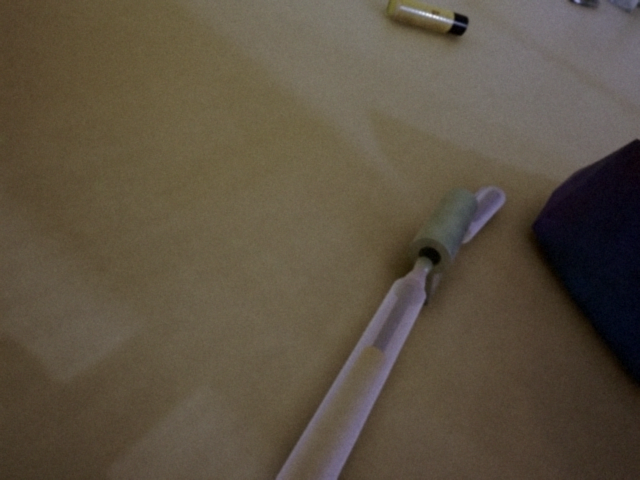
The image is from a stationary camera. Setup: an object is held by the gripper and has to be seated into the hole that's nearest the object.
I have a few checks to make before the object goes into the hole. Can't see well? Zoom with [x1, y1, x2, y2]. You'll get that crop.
[360, 230, 470, 340]
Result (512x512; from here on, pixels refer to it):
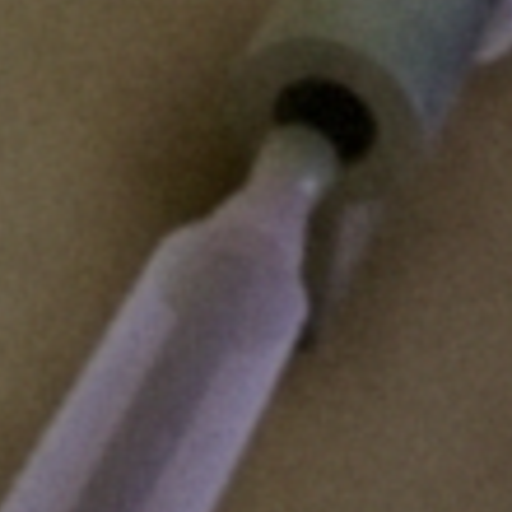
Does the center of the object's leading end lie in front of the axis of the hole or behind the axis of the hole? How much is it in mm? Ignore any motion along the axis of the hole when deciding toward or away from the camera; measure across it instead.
Behind, 1.8 mm
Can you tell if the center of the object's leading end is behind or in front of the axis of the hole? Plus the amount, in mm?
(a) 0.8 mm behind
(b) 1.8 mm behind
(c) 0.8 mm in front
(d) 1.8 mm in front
b
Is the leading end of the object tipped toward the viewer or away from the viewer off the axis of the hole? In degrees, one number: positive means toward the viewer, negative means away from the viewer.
-3.2
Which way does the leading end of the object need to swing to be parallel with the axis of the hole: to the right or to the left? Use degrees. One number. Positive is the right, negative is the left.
0.6
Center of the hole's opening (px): [323, 123]
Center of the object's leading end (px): [301, 155]
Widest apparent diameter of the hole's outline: 109 px
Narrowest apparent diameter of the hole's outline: 82 px
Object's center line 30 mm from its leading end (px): [154, 424]
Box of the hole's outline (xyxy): [272, 78, 376, 166]
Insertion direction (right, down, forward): [0.49, -0.53, 0.69]
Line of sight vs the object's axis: 37.6 deg
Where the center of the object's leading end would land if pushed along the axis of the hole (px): [311, 138]
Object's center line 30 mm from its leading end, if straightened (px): [140, 438]
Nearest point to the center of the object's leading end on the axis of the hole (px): [314, 140]
